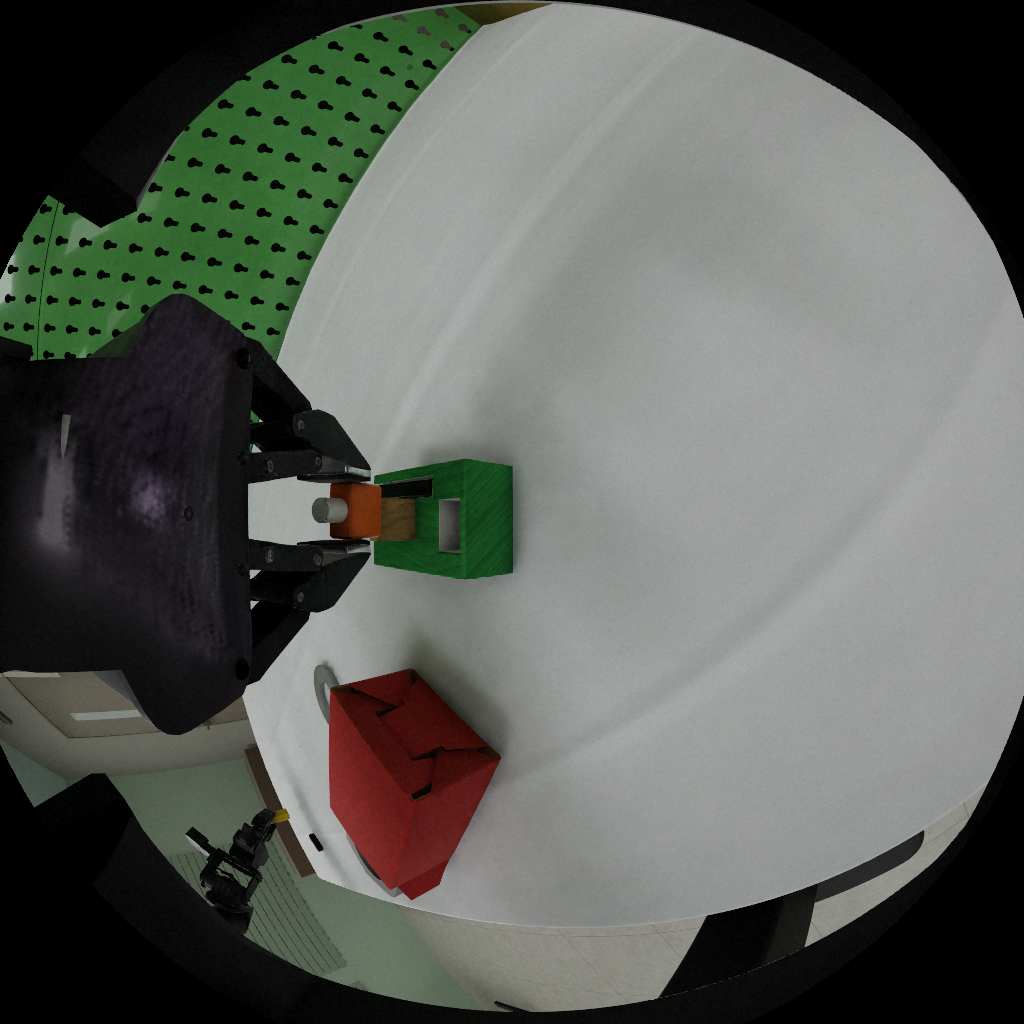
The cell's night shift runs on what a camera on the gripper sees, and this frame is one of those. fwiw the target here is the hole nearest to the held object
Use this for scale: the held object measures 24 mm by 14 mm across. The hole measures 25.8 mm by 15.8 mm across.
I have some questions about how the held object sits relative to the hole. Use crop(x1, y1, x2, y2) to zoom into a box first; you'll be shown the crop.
crop(240, 340, 500, 600)
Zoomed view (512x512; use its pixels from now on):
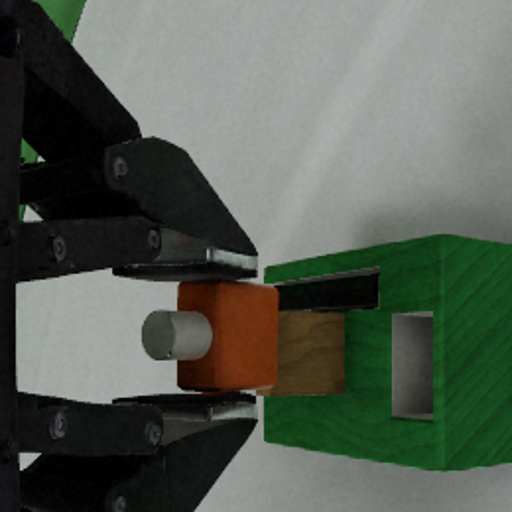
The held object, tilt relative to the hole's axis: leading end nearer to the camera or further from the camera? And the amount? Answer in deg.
27 degrees further
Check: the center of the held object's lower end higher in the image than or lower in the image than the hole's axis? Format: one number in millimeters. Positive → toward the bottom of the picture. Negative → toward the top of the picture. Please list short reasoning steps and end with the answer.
Leading end at [258, 336], hole at [409, 365]
Gap along the axis ≈ 32.2 mm
Pushed straight in, it lands at [365, 338]
Its miss has a component of 26.3 px toward the top of the picture
Scale that way ≈ 3.94 px/mm
Offset = 26.3 / 3.94 = 6.7 mm
Answer: -6.7
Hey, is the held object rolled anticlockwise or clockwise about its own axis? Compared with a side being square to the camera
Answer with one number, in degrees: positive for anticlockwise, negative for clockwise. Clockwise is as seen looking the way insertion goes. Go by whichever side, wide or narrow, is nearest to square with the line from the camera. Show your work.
Across its leading end, its midline runs from [258, 384] to [259, 287]
Square to the camera, that would run from [258, 384] to [259, 287]
So it's rolled about 0°
Answer: 0
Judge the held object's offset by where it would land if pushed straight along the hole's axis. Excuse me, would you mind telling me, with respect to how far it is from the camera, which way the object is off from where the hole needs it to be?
Too far from the camera
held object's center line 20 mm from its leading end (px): [206, 335]
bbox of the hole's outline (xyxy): [388, 309, 432, 421]
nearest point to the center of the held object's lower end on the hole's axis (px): [296, 366]
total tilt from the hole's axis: 27 degrees
